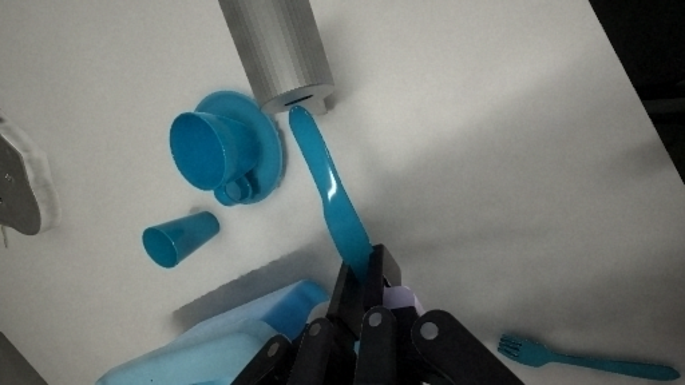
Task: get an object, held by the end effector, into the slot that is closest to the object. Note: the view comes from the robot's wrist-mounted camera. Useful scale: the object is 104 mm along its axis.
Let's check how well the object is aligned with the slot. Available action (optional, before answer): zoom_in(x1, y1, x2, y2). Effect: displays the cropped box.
zoom_in(230, 70, 370, 210)
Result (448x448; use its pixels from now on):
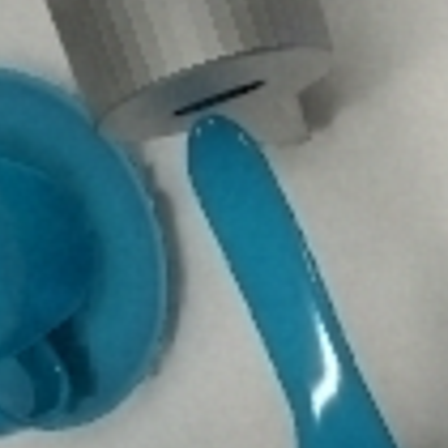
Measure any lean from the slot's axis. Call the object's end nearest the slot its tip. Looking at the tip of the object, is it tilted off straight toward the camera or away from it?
Away
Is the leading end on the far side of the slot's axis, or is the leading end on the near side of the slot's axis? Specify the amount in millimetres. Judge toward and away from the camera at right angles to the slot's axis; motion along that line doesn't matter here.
Unclear from this view: somewhere between 7 mm to the near side and 5 mm to the far side. I'd look again from closer, or from another side.
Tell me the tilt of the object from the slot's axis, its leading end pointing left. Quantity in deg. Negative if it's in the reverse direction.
5
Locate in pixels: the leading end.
(204, 118)
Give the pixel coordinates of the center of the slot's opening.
(218, 99)
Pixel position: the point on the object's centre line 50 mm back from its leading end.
(343, 430)
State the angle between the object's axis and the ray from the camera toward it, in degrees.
73°
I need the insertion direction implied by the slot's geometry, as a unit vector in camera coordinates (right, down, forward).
[-0.31, -0.93, -0.20]
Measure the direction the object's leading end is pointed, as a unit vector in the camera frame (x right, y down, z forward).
[-0.40, -0.91, -0.11]
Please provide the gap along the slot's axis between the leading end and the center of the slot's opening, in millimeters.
2 mm
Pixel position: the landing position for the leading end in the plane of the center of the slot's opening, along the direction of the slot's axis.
(199, 104)
